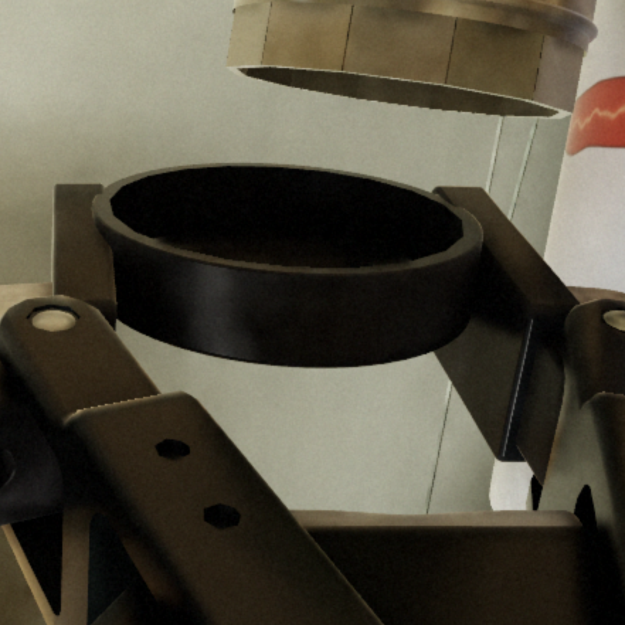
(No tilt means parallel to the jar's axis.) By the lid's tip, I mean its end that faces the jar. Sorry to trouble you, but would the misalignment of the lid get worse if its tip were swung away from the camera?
No
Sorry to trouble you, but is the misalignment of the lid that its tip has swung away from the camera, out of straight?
No
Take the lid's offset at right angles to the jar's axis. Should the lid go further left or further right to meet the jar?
right
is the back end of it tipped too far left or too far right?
right
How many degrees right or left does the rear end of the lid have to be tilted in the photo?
4.1° left.
